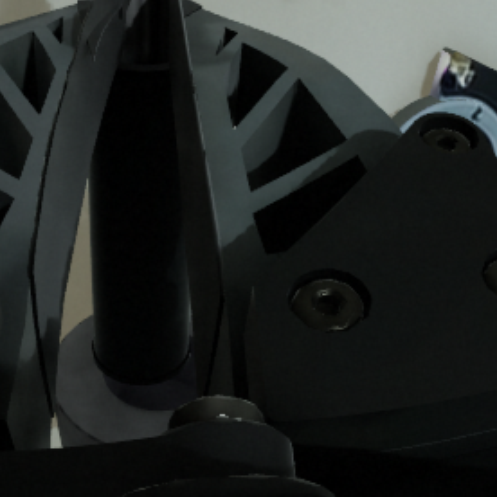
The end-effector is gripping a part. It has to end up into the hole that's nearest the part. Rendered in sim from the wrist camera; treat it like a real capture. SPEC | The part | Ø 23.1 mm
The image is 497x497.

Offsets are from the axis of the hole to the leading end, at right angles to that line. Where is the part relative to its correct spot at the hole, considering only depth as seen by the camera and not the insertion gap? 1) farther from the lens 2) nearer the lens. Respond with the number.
2

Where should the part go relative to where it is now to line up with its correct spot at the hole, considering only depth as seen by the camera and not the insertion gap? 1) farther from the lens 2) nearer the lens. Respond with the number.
1

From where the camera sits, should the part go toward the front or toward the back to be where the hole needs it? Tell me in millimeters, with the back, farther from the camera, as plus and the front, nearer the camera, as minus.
+3 mm

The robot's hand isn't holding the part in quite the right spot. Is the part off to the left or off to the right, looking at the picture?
It's off to the left.

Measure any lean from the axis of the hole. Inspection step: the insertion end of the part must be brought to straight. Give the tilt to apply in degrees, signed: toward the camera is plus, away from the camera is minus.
-2°

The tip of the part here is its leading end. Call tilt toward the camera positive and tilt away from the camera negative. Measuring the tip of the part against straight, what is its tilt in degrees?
+2°
